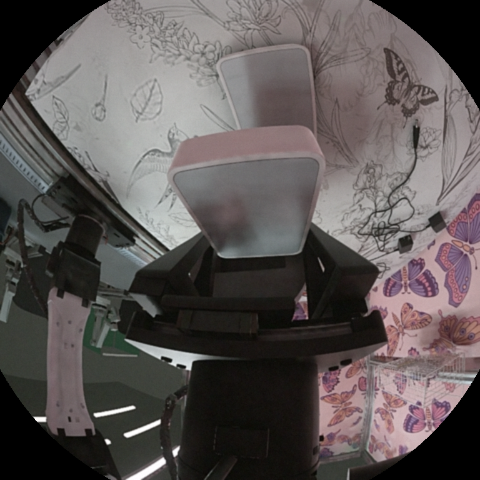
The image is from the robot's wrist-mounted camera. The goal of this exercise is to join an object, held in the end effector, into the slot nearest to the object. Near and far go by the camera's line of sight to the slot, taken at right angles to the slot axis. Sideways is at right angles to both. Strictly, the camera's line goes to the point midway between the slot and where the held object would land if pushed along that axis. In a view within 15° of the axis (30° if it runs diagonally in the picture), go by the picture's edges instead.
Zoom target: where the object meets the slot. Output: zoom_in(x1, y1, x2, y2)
zoom_in(160, 110, 390, 340)
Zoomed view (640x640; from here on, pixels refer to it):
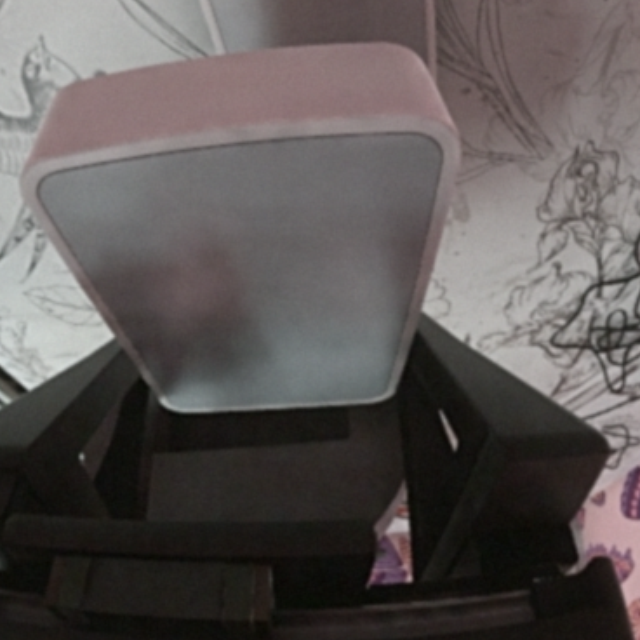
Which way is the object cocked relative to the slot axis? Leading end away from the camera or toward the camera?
Away
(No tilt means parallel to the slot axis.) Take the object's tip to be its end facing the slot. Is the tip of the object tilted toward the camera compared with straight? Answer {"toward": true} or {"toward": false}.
{"toward": false}
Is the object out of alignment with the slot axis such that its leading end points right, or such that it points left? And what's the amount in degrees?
Left, 4 degrees
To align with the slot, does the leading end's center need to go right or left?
Left
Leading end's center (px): [278, 375]
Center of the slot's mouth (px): [238, 409]
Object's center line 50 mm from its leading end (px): [261, 278]
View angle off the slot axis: 28 degrees
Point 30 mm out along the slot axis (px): [212, 367]
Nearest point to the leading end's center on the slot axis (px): [224, 386]
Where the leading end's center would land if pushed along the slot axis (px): [287, 399]
